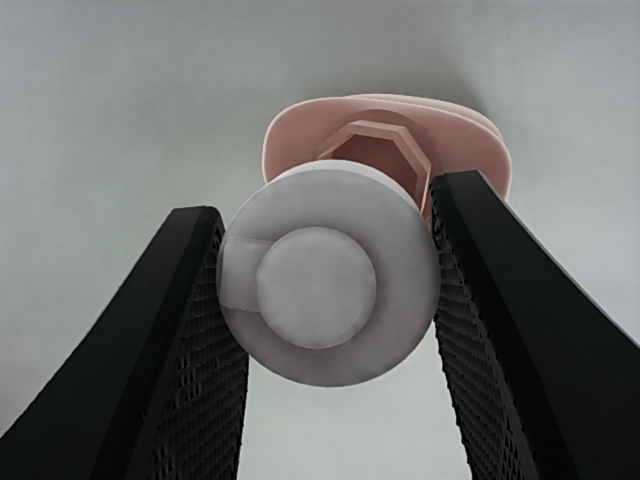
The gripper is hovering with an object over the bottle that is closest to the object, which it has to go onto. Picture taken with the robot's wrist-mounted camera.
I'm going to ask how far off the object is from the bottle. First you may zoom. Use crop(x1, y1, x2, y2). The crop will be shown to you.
crop(160, 40, 530, 410)
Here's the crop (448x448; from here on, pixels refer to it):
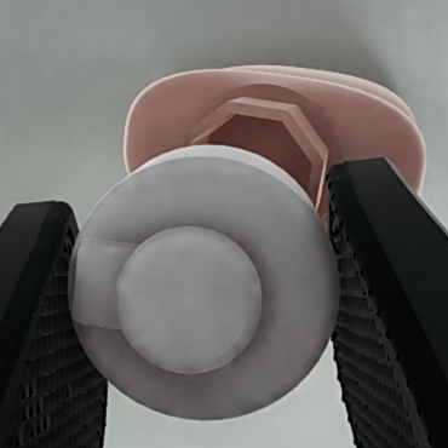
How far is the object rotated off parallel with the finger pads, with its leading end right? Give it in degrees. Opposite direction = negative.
+2
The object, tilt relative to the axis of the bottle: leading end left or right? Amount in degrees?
left, 8 degrees
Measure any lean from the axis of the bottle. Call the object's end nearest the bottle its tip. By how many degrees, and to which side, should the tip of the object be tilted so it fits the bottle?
8° to the right
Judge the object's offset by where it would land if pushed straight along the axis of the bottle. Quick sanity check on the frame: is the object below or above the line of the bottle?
Below
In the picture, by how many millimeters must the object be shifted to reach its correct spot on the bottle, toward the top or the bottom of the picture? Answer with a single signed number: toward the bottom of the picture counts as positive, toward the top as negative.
-6.6 mm
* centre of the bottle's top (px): (246, 178)
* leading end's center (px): (210, 260)
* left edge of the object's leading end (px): (95, 257)
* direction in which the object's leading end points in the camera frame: [0.08, -0.20, 0.98]
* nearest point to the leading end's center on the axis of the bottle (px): (222, 201)
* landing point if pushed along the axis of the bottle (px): (235, 227)
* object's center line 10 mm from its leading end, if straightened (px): (190, 285)
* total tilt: 8 degrees
